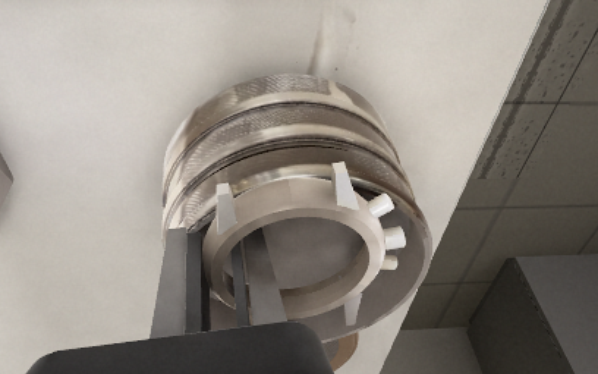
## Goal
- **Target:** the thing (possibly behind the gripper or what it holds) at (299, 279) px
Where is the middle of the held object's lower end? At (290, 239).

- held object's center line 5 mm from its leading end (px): (294, 256)
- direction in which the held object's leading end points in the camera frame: [-0.11, -0.72, 0.68]
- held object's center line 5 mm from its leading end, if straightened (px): (293, 256)
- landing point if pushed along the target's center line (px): (289, 234)
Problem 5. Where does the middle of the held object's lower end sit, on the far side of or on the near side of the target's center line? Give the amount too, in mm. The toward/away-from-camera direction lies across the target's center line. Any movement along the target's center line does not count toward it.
18 mm to the near side
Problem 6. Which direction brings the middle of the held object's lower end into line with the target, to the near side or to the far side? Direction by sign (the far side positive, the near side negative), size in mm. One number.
18
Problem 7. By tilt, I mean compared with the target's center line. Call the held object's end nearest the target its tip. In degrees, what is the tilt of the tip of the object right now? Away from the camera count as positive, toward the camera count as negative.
+2°
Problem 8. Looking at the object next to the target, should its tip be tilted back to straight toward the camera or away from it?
Its tip should be tilted back toward the camera.
